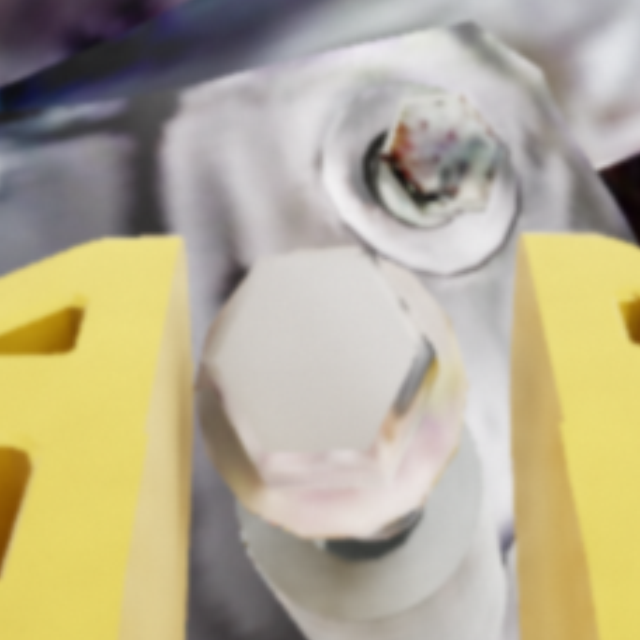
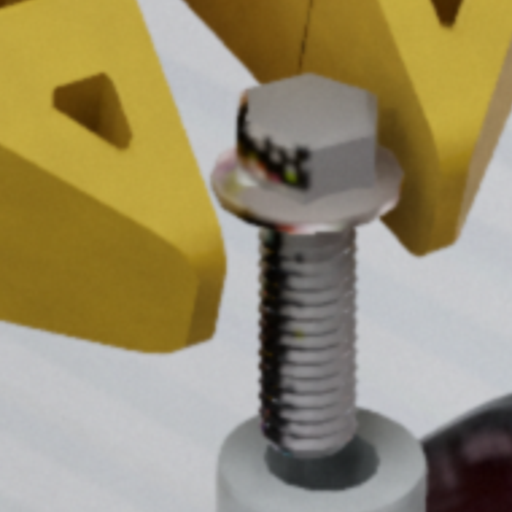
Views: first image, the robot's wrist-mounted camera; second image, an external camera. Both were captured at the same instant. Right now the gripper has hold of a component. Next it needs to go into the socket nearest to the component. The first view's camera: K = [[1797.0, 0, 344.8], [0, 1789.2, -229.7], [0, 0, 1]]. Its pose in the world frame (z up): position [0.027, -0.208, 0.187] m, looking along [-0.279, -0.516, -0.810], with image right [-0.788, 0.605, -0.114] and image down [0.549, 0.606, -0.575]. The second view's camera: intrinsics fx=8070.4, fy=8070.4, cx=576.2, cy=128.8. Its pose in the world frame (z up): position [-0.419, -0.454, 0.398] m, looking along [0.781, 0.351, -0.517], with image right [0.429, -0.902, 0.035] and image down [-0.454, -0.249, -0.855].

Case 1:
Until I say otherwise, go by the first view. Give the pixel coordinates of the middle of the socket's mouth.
[358, 485]
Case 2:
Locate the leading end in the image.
[373, 479]
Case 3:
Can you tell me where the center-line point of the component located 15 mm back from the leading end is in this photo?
[347, 421]
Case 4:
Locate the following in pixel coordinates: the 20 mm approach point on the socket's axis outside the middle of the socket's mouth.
[316, 388]
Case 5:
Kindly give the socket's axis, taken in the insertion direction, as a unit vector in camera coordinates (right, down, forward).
[0.11, 0.58, 0.81]
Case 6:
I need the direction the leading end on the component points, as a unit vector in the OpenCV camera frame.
[0.10, 0.53, 0.84]
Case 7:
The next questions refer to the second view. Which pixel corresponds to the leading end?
[308, 439]
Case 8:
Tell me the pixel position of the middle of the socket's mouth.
[322, 459]
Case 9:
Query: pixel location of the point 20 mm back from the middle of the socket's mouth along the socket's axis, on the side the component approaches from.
[327, 225]
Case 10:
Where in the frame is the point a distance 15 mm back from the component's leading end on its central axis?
[305, 259]
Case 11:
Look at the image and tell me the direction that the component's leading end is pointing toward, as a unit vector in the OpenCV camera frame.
[0.00, 0.88, 0.48]
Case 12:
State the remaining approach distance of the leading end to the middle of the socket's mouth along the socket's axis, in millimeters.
2 mm
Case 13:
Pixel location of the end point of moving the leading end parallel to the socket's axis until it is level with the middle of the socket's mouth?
[307, 461]
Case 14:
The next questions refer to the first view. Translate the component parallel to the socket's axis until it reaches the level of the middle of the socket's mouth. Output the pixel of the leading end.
[376, 487]
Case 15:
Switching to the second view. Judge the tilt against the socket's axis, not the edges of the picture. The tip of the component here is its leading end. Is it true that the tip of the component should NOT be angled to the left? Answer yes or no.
no
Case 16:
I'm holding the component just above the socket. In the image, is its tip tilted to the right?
Yes
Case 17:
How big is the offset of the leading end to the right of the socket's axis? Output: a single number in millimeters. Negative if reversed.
-1
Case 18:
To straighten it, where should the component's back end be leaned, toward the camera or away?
It should be leaned toward the camera.
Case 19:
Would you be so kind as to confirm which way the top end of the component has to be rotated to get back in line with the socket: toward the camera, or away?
Toward
